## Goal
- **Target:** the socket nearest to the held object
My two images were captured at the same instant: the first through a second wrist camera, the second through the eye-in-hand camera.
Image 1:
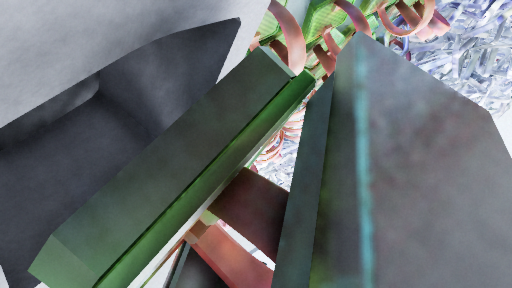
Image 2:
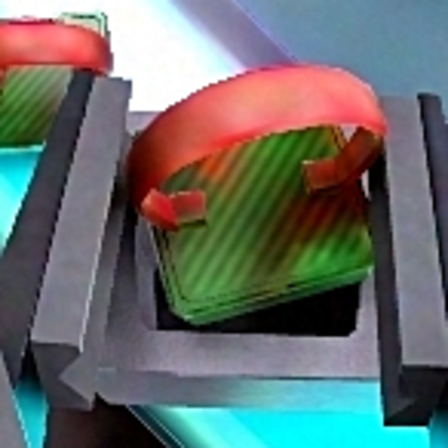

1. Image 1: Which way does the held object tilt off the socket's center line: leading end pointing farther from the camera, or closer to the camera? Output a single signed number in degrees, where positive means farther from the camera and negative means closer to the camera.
-4
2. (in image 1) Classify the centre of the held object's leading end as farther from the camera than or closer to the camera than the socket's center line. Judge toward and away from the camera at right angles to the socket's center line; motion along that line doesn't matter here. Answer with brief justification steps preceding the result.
Image 1: leading end at (165, 173), socket at (127, 161)
Image 2: leading end at (254, 213), socket at (252, 237)
Let g be the gap along the axis, d the offset away from image 1's camera, and s the offset downward in image 1
s ≈ -2.6 mm
In image 1 it looks 5.9 mm out along the axis: 0.94 g + 0.33 d + 0.01 s = 5.9
In image 2 it looks 1.0 mm across the axis (right is positive): 0.93 d + 0.36 s = 1.0
Solving: g = 5.6 mm, d = 2.1 mm
Answer: farther
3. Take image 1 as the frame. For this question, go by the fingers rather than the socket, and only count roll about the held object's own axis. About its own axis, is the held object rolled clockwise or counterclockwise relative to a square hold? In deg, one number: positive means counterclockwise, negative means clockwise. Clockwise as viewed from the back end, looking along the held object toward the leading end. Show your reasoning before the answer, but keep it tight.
Across its leading end, its midline runs from (65, 271) to (239, 100)
Square in the fingers, that would run from (60, 263) to (229, 118)
So it's rolled about 19° counterclockwise
Answer: +19
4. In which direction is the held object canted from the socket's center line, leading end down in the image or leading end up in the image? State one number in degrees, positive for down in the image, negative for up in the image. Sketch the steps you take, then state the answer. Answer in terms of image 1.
Leading end at (165, 173)
20 mm back along its center line: (251, 250)
If it were straight, that would be at (253, 250)
The difference has a component of 1.5 px down in the image
At about 6.06 px/mm, that's 1.5 / 6.06 = 0.2 mm
Its back end leans asin(0.2 / 20) = 1° that way, so its leading end points up in the image
Answer: -1
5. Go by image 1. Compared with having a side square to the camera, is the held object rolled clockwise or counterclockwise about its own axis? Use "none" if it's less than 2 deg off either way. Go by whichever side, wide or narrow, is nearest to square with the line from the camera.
clockwise
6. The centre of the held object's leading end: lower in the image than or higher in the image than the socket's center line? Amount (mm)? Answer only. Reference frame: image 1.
2.6 mm higher
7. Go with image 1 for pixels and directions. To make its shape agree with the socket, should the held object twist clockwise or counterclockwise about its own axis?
clockwise
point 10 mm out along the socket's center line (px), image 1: (171, 200)
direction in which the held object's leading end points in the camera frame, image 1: [-0.75, -0.66, 0.04]
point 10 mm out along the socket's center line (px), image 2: (250, 220)
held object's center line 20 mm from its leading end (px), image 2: (257, 173)
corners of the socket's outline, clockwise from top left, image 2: (145, 144), (369, 150), (370, 337), (127, 329)
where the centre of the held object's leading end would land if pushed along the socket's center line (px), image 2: (255, 223)
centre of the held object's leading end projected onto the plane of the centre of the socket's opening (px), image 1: (141, 153)
